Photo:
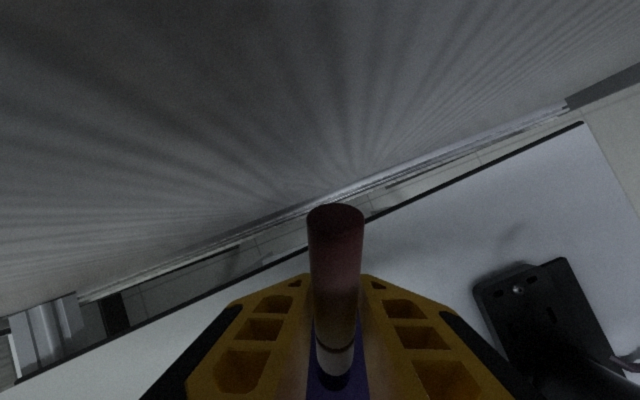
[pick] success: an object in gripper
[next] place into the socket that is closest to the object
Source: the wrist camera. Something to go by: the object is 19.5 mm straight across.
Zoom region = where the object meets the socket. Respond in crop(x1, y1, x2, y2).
crop(290, 240, 450, 400)
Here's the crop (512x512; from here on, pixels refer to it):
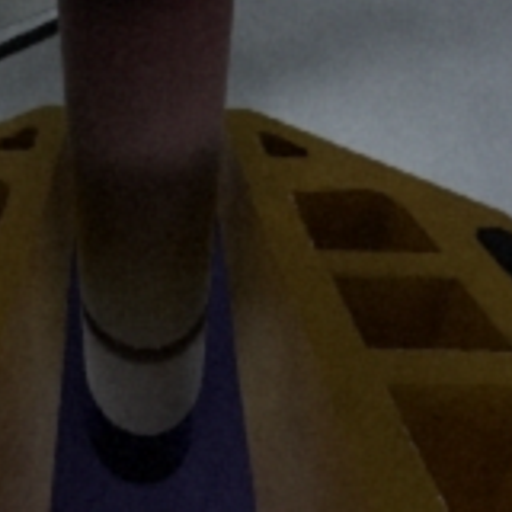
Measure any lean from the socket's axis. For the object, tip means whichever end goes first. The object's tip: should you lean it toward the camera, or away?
toward
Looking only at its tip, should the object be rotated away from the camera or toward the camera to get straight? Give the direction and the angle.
Toward the camera, 2.2°
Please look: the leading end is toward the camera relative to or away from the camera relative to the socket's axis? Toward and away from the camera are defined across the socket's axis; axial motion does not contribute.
Toward
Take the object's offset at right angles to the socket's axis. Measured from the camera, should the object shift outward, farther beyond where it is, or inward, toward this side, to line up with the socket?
Outward
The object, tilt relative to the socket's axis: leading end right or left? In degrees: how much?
4.4 deg right
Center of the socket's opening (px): (138, 412)
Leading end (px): (143, 364)
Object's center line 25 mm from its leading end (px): (143, 277)
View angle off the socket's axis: 23.4 deg
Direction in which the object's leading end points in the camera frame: [0.03, 0.89, 0.46]
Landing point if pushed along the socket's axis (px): (134, 424)
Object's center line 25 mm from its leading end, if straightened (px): (157, 274)
